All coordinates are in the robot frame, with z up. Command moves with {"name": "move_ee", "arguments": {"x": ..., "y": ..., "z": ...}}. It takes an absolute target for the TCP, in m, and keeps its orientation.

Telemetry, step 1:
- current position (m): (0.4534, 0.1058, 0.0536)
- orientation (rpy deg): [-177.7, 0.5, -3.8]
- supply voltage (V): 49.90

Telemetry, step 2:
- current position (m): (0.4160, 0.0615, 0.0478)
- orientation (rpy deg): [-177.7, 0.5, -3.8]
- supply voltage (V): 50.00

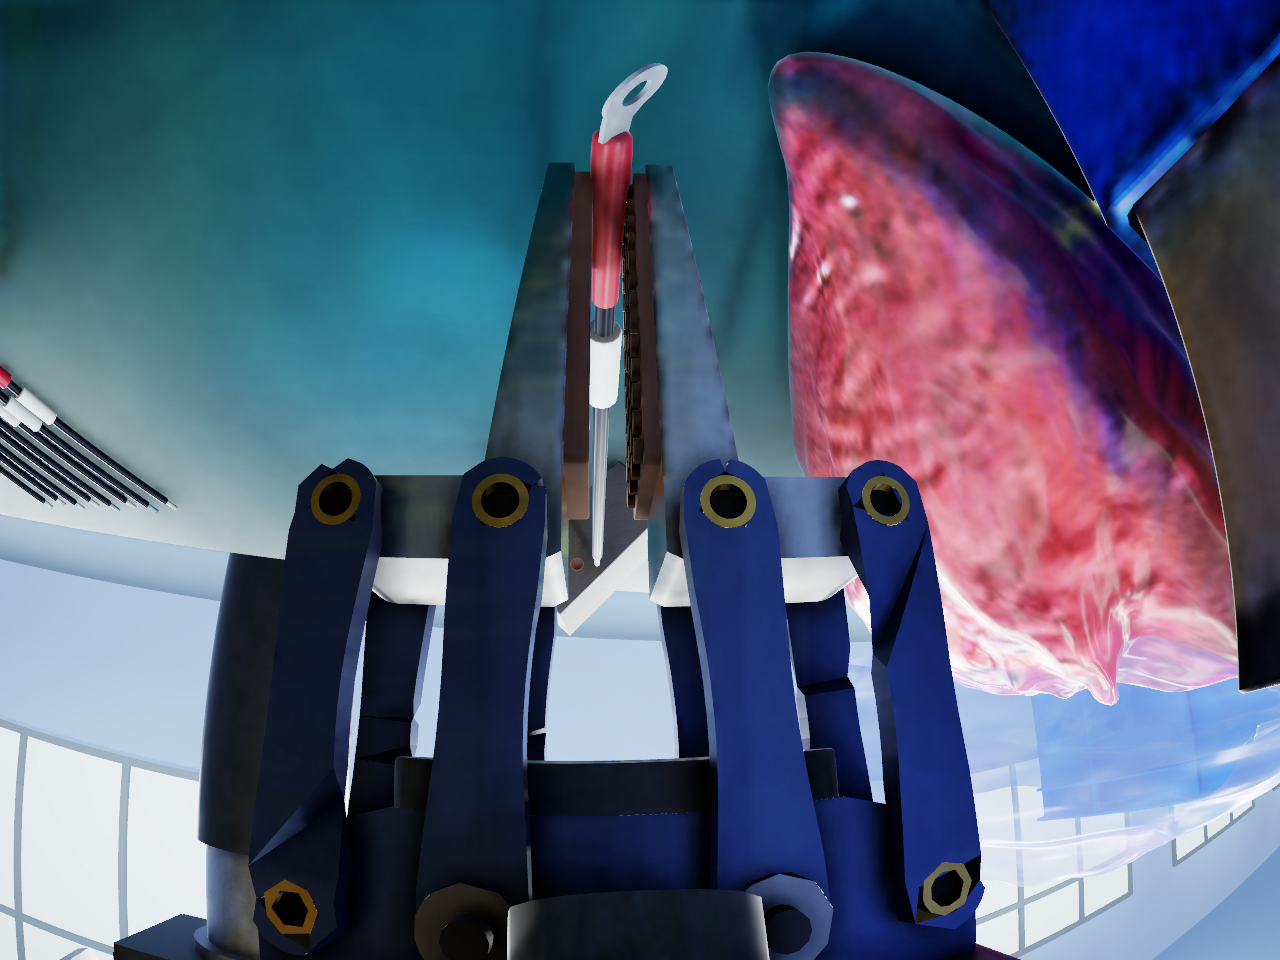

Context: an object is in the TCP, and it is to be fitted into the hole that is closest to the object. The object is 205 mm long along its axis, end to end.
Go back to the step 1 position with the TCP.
{"name": "move_ee", "arguments": {"x": 0.4534, "y": 0.1058, "z": 0.0536}}
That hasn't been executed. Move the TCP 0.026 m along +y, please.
{"name": "move_ee", "arguments": {"x": 0.4160, "y": 0.0875, "z": 0.0478}}
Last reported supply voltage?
50.00 V
